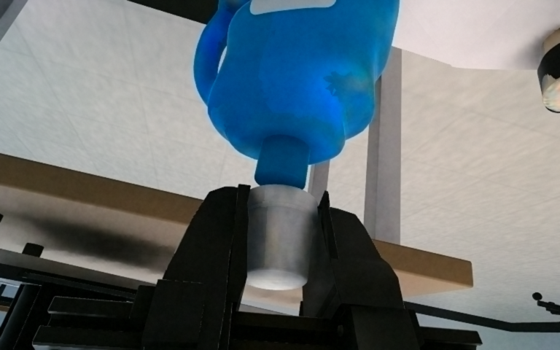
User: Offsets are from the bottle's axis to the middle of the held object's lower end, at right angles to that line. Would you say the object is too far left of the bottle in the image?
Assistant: No
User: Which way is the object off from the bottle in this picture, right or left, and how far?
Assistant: Right, 0.8 mm
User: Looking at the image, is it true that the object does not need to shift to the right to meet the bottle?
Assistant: Yes
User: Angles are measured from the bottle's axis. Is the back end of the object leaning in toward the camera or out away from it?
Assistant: toward
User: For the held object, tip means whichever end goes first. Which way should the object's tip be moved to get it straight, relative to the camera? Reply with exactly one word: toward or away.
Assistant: toward
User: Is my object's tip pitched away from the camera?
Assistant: Yes.
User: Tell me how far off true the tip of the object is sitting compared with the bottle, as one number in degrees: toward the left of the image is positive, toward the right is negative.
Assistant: 5°
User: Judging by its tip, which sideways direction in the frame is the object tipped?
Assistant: Left
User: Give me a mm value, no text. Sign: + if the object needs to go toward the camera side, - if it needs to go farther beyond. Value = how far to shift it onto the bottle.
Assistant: 8.5
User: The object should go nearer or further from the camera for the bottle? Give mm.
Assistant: Nearer, 8.5 mm.
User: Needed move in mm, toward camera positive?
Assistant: 8.5 mm
